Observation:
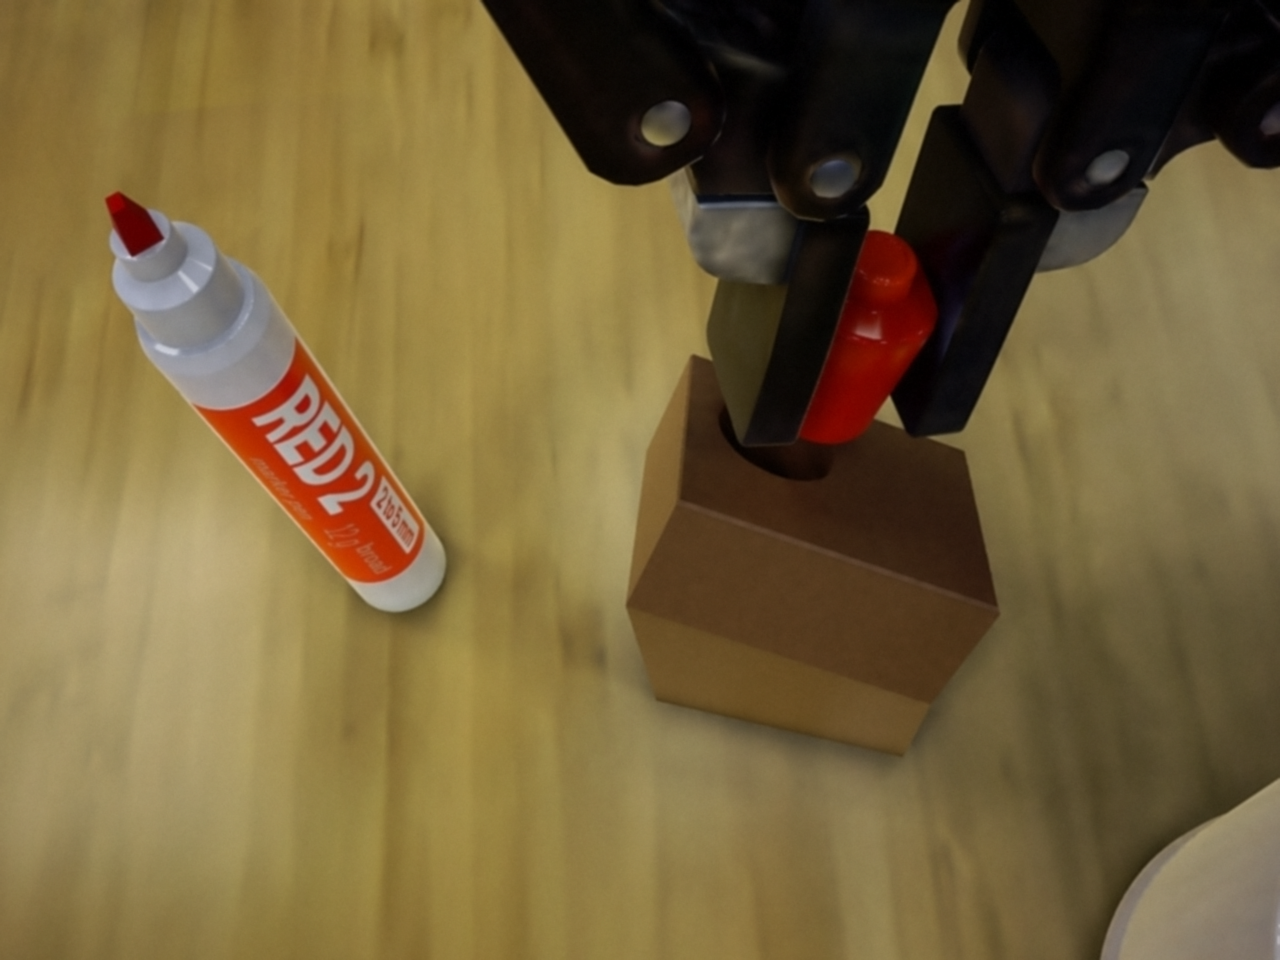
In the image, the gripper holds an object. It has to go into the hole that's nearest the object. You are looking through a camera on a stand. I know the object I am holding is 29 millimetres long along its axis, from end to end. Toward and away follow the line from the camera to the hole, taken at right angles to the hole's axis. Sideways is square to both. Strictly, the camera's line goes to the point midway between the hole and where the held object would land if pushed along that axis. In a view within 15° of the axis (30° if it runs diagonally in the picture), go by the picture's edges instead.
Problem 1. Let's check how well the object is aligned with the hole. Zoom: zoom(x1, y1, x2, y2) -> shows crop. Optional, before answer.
zoom(600, 120, 1050, 570)
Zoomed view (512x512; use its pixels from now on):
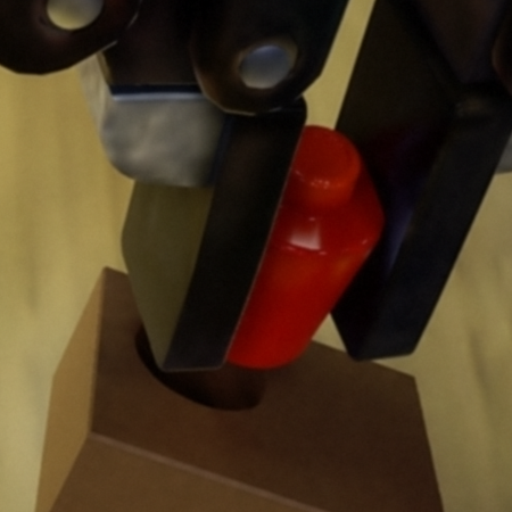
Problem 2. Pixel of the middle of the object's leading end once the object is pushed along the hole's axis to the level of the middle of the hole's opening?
[218, 373]
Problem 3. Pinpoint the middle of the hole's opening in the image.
[200, 361]
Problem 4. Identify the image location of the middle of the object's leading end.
[249, 316]
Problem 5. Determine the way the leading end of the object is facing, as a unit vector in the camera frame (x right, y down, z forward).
[-0.14, 0.53, 0.84]
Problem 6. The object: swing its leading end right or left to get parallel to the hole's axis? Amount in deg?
left, 3.5°
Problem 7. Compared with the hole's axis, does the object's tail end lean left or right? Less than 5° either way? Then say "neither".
neither
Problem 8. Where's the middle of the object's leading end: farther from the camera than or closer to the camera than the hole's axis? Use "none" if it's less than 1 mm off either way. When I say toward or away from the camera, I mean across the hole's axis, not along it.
none
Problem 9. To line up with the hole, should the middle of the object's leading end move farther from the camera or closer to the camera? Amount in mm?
farther, 0.4 mm
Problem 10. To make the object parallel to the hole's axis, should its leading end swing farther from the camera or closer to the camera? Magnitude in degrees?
closer, 21.2°
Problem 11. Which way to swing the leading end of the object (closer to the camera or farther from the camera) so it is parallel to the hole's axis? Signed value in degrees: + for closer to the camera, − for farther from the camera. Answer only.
21.2
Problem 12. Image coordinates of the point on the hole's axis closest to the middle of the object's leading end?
[231, 305]
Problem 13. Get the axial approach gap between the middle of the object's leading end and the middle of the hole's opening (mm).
9.1 mm
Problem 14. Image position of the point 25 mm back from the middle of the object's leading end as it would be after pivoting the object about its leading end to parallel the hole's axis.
[346, 141]
